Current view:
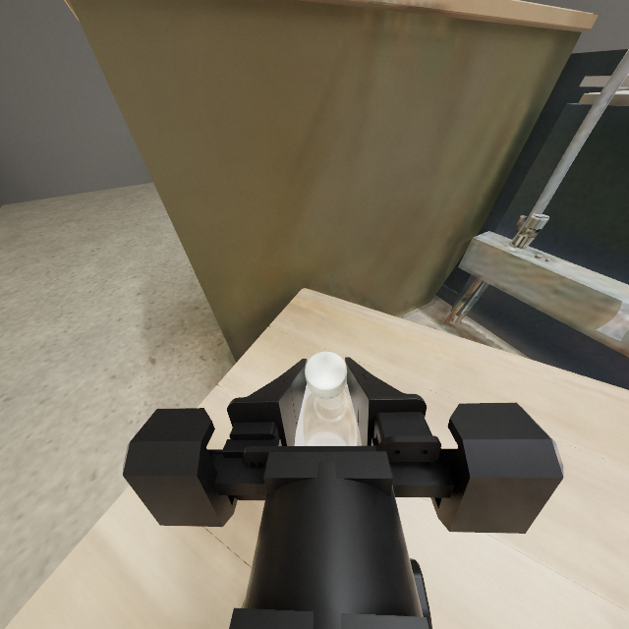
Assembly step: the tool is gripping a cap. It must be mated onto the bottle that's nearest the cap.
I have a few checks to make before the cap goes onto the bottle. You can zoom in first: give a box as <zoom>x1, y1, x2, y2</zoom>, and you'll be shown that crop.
<zoom>290, 320, 390, 420</zoom>
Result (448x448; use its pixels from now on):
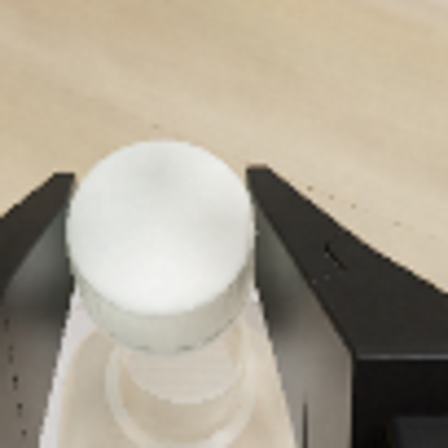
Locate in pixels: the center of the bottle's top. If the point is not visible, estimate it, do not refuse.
(183,336)
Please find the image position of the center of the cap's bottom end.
(164,268)
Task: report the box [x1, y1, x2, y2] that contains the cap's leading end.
[76, 188, 253, 358]
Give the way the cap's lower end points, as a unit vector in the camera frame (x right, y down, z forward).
[0.08, 0.64, 0.76]
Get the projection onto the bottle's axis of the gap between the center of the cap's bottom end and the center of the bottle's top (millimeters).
13 mm
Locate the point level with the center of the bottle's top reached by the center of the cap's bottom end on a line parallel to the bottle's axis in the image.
(163,302)
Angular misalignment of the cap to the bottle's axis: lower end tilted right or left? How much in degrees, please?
Right, 3 deg
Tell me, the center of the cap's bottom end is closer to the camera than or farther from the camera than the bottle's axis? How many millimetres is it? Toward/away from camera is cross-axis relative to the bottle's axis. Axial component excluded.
Farther, 6 mm
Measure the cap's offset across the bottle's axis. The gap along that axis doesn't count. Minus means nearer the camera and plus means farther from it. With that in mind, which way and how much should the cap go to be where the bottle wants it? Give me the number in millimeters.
-6 mm
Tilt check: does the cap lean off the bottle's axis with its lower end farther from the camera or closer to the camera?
Farther
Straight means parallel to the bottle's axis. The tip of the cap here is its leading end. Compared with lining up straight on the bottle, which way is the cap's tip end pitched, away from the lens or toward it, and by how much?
Away from the lens, 5°
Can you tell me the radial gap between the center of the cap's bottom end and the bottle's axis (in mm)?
8 mm
